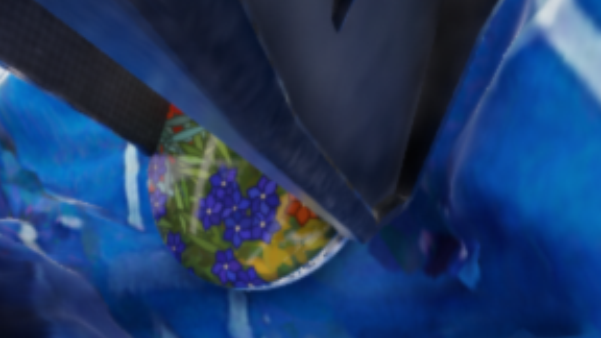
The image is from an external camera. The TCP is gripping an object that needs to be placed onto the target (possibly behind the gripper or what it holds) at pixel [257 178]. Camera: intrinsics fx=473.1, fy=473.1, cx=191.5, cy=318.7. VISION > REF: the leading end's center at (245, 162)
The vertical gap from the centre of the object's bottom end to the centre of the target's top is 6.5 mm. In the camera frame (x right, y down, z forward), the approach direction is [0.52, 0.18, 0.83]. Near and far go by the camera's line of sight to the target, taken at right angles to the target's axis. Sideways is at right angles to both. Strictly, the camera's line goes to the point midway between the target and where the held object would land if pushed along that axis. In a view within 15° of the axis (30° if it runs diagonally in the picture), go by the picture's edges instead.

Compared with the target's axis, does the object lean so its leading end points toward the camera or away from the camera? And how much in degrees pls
4 deg away

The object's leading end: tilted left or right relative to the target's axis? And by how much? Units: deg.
14 deg right

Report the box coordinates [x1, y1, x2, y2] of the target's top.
[164, 72, 376, 287]

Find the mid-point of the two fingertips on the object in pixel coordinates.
(214, 192)

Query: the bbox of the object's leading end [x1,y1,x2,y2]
[155, 27, 373, 287]

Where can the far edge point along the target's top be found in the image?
(200, 117)

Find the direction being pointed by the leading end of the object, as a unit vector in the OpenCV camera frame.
[0.63, -0.04, 0.77]

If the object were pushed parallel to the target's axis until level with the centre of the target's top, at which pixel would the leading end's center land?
(260, 178)

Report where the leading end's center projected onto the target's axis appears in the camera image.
(242, 162)

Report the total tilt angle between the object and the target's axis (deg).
14
